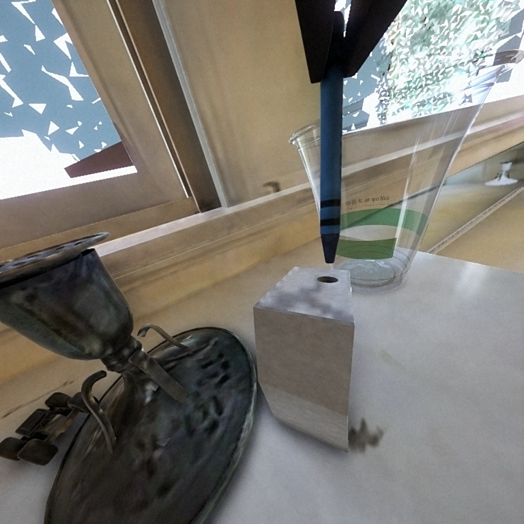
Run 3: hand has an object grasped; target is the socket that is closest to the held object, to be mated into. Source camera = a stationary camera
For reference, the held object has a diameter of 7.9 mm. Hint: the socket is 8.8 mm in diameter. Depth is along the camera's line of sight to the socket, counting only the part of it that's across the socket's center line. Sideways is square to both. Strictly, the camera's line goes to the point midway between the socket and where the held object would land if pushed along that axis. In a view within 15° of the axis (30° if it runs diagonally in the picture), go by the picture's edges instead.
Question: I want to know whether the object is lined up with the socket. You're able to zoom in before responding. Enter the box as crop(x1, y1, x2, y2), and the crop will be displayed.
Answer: crop(260, 180, 390, 310)
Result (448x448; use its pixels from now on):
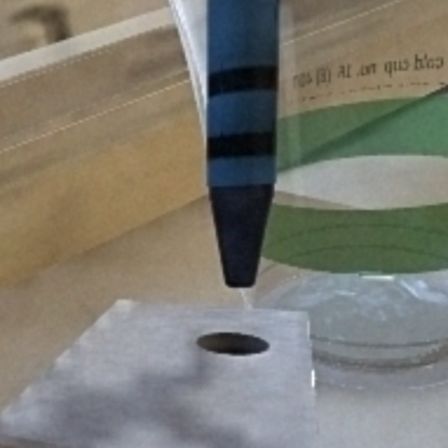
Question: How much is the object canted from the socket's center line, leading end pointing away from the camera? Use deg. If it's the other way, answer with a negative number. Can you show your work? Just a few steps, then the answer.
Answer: Leading end at [239, 286]
30 mm back along its center line: [242, 32]
If it were straight, that would be at [249, 28]
The difference has a component of 2.8 px farther from the camera
At about 1.44 px/mm, that's 2.8 / 1.44 = 1.9 mm
Its rear end leans asin(1.9 / 30) = 4° that way, so its leading end points closer to the camera
Answer: -4
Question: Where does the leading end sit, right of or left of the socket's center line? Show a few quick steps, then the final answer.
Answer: Leading end at [239, 286], socket at [232, 343]
Gap along the axis ≈ 7.2 mm
Pushed straight in, it lands at [237, 341]
Its miss has a component of 5.7 px right
Scale that way ≈ 8.46 px/mm
Offset = 5.7 / 8.46 = 0.7 mm
Answer: right
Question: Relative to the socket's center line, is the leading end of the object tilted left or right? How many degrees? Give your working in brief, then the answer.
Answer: Leading end at [239, 286]
30 mm back along its center line: [242, 32]
If it were straight, that would be at [249, 28]
The difference has a component of 7.4 px left
At about 9.46 px/mm, that's 7.4 / 9.46 = 0.8 mm
Its rear end leans asin(0.8 / 30) = 2° that way, so its leading end points right
Answer: right, 2°
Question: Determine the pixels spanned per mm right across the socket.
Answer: 8.5
